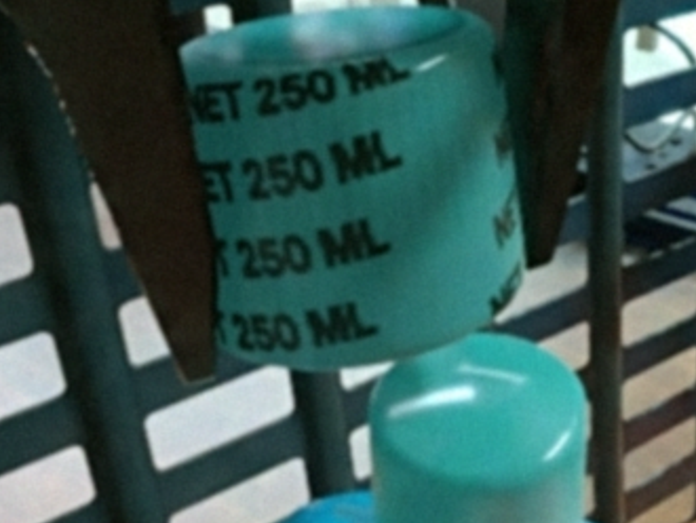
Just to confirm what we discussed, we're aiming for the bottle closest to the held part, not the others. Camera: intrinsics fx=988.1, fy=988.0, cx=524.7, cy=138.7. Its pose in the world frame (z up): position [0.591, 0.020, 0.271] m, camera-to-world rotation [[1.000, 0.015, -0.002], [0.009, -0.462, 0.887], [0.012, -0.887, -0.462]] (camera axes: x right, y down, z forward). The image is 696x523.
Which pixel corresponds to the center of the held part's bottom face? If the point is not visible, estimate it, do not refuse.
(368, 295)
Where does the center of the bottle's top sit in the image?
(477, 396)
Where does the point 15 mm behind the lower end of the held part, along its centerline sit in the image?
(349, 161)
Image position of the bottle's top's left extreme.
(367, 405)
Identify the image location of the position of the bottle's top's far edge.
(470, 328)
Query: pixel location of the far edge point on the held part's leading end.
(374, 234)
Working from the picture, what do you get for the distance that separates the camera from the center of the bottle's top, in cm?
11.3 cm
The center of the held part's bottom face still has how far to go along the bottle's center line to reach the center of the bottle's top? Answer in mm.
13.1 mm
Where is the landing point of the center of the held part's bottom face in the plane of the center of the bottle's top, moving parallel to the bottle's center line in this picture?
(375, 391)
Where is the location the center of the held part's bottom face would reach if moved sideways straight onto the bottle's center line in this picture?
(476, 300)
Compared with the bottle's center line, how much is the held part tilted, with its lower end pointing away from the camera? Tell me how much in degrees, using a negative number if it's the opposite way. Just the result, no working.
-10
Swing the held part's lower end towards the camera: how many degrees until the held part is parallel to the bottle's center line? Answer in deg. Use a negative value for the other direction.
-10
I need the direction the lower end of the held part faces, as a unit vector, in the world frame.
[0.09, -0.17, -0.98]
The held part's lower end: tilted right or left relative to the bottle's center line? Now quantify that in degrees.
4° right
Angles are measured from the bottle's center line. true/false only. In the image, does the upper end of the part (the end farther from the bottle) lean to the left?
true
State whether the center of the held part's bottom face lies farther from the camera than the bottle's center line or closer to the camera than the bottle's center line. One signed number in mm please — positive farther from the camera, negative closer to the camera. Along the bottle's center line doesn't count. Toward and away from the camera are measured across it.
2.1
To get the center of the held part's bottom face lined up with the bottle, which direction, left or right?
Right
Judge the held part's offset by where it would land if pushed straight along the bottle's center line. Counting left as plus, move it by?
-11.2 mm
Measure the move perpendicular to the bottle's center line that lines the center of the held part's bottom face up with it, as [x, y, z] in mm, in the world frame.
[11.4, -0.6, 0.0]
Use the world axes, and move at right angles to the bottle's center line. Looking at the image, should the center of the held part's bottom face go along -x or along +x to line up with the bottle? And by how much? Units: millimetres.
11.4 mm +x
